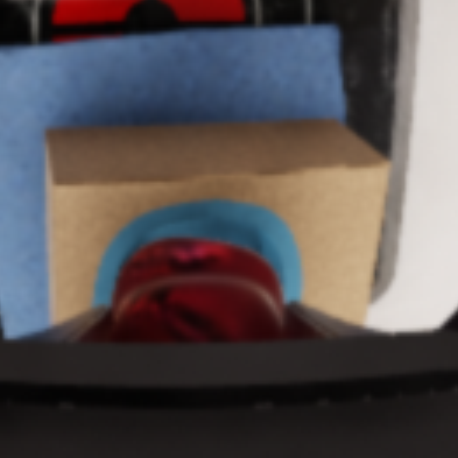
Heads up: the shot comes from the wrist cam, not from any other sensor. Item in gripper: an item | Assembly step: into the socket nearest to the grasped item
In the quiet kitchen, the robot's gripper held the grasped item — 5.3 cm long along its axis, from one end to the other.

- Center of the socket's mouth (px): (199, 295)
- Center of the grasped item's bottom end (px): (195, 298)
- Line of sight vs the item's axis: 39°
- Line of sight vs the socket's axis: 36°
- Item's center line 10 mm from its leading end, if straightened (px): (206, 321)
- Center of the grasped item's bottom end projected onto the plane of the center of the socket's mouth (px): (189, 285)
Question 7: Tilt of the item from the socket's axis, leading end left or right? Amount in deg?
15° right
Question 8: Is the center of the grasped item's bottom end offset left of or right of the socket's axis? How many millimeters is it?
1.2 mm left
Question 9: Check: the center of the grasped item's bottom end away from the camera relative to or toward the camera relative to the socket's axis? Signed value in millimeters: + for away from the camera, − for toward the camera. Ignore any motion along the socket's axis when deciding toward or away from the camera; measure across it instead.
-3.7
